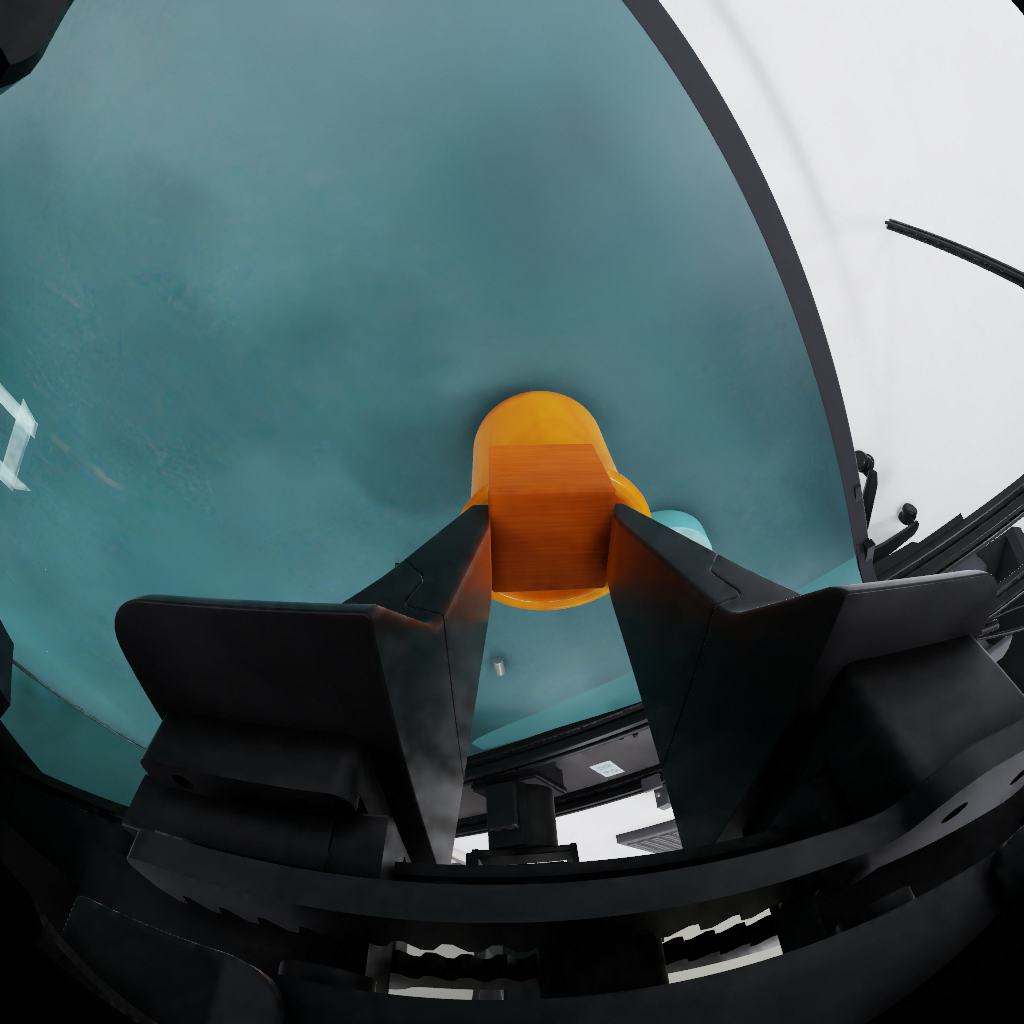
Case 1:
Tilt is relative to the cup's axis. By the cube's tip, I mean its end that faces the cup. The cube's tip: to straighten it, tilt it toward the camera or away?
Toward, by 11°.
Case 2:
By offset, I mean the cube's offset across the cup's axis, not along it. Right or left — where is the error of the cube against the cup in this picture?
Left
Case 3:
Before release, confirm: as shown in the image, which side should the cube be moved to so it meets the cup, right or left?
Right
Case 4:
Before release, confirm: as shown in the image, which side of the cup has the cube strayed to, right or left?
Left
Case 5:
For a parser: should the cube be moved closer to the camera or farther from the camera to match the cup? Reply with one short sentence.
It should be moved farther from the camera.
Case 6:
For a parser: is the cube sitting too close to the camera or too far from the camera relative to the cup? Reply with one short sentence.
It is too close to the camera.
